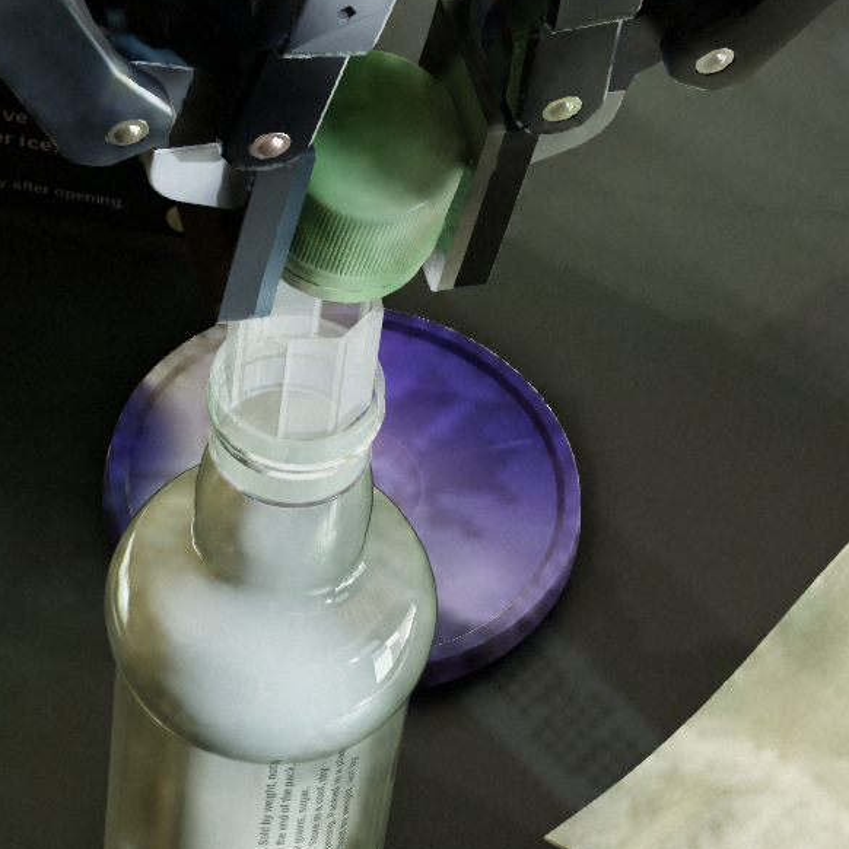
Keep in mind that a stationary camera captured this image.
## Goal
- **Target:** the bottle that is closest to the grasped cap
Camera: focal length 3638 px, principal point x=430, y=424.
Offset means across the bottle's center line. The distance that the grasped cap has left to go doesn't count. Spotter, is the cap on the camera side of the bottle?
No
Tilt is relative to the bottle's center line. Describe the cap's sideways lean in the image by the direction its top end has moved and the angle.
Right, 7°
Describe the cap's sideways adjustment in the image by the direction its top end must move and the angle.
Left, 7°
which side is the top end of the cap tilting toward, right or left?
right
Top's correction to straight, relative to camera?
13° away from the camera.
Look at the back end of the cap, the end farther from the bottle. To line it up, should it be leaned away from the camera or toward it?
Away
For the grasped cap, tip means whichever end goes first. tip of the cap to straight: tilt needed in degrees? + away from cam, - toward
-13°
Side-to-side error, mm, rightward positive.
2.8 mm
